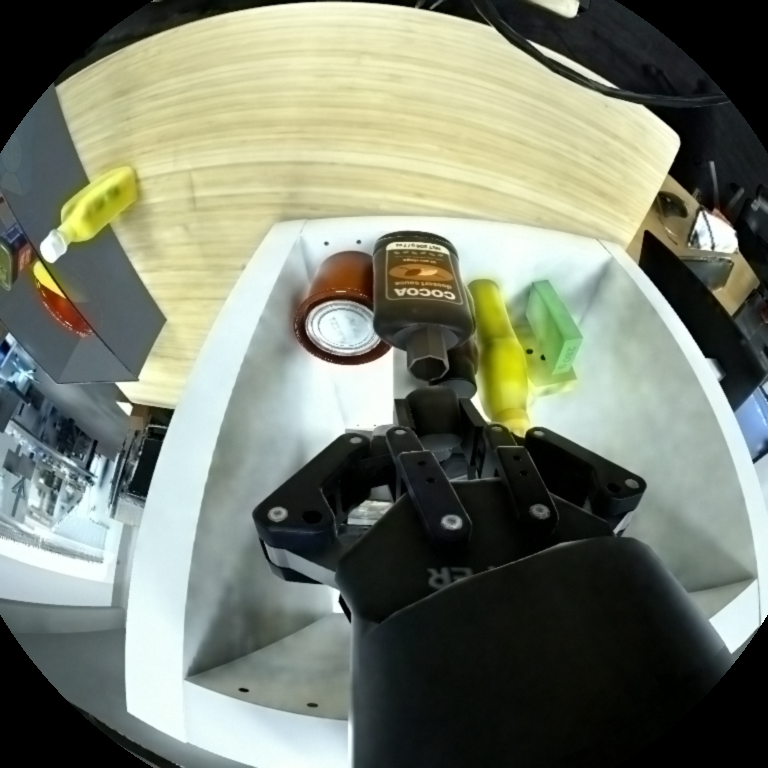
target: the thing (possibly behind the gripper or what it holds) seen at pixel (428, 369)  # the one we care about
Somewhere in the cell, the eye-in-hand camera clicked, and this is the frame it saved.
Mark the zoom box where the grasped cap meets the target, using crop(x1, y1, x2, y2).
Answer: crop(340, 310, 490, 460)
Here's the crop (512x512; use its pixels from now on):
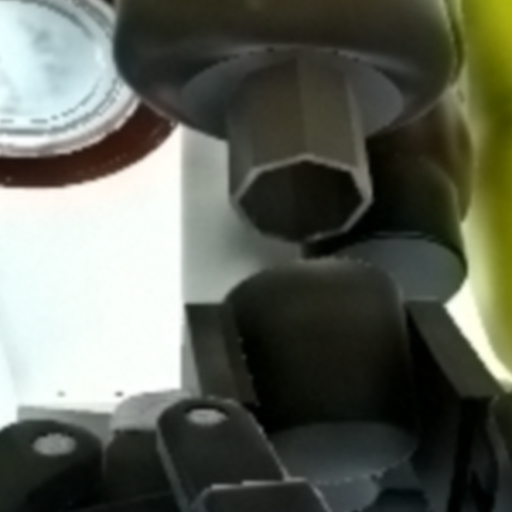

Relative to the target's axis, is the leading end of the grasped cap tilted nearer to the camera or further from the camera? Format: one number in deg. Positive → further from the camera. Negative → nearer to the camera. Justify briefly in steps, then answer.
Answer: Leading end at (310,304)
20 mm back along its center line: (321,417)
If it were straight, that would be at (318,413)
The difference has a component of 4.5 px further from the camera
At about 2.88 px/mm, that's 4.5 / 2.88 = 1.6 mm
Its tail end leans asin(1.6 / 20) = 5° that way, so its leading end points nearer to the camera
Answer: -5
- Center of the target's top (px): (301,201)
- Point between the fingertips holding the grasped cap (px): (308,357)
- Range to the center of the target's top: 18.6 cm
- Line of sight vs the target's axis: 52°
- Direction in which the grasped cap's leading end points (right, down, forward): [-0.02, -0.85, 0.52]
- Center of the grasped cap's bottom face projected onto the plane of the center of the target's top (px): (301,201)
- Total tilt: 5°
